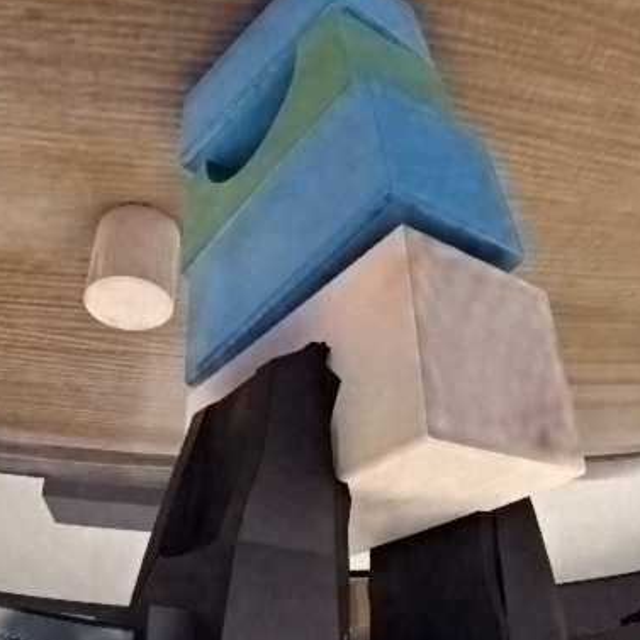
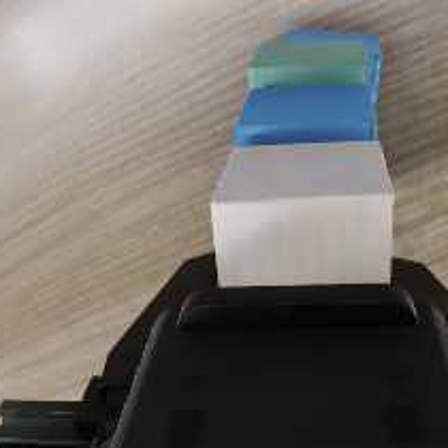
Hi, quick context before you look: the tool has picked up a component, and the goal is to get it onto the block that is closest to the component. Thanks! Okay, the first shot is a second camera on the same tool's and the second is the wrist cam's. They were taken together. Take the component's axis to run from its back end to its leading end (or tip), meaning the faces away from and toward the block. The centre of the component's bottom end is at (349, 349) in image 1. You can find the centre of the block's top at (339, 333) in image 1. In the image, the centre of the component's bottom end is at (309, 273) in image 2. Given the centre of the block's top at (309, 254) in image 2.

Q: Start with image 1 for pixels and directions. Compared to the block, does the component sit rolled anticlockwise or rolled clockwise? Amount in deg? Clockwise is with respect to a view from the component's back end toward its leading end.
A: 0 degrees

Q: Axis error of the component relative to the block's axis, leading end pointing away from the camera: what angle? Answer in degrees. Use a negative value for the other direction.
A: -2

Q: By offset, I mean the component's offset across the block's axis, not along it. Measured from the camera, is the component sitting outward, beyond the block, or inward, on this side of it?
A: Inward

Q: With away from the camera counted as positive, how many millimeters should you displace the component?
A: 1.6 mm

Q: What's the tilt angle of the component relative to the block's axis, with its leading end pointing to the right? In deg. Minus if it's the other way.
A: 2

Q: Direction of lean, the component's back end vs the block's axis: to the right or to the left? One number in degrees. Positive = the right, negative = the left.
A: -2
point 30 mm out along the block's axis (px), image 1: (353, 498)
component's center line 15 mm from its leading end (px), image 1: (353, 433)
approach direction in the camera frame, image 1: [-0.04, -0.75, 0.66]
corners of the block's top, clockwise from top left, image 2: (231, 124), (378, 120), (372, 359), (255, 361)
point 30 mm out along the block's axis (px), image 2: (307, 337)
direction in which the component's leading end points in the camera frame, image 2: [-0.01, -0.53, 0.85]
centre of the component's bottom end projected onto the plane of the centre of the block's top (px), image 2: (309, 262)
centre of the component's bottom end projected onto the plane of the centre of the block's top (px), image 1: (347, 327)

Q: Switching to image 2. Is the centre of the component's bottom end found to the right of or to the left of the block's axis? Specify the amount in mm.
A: 0.1 mm right

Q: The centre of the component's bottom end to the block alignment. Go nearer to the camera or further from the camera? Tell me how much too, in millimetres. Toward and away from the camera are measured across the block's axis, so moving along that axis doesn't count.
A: 2.1 mm nearer

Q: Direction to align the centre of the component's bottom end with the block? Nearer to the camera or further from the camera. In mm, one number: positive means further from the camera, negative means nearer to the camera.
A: -2.1
